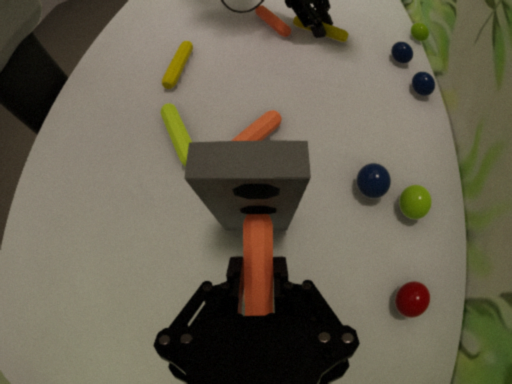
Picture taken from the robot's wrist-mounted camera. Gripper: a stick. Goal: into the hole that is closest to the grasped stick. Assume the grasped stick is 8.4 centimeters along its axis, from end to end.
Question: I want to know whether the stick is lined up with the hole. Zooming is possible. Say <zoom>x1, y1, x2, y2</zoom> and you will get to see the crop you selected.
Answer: <zoom>190, 180, 330, 320</zoom>
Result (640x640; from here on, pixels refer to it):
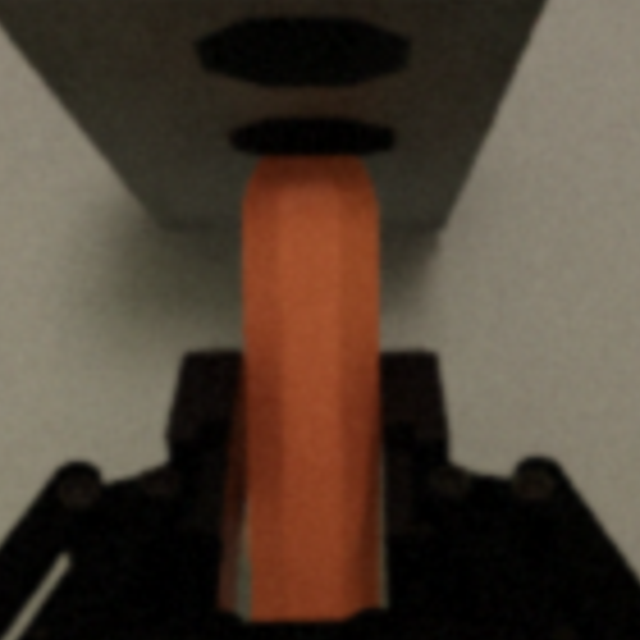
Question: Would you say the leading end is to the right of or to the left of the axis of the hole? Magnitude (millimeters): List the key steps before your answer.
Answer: Leading end at (309, 156), hole at (311, 140)
Gap along the axis ≈ 1.8 mm
Pushed straight in, it lands at (309, 144)
Its miss has a component of 2.1 px left
Scale that way ≈ 7.12 px/mm
Offset = 2.1 / 7.12 = 0.3 mm
Final answer: left, 0.3 mm
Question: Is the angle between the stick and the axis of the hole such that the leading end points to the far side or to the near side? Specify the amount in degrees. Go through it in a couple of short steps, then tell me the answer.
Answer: If it were straight, the stick would be seen about 76° from end-on
It's seen about 90° from end-on
Its rear end leans 90 - 76 = 14° to the far side, so its leading end points to the near side
Final answer: near side, 14°
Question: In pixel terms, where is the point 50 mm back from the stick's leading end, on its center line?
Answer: (314, 500)
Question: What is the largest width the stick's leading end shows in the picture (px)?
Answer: 108 px
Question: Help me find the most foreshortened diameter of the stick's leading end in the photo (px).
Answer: 0 px
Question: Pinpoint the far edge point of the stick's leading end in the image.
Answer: (309, 156)
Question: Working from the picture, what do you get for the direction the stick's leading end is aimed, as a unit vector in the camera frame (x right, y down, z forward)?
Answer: [-0.01, -1.00, 0.09]
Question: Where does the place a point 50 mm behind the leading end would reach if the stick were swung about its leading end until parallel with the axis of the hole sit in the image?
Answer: (307, 516)
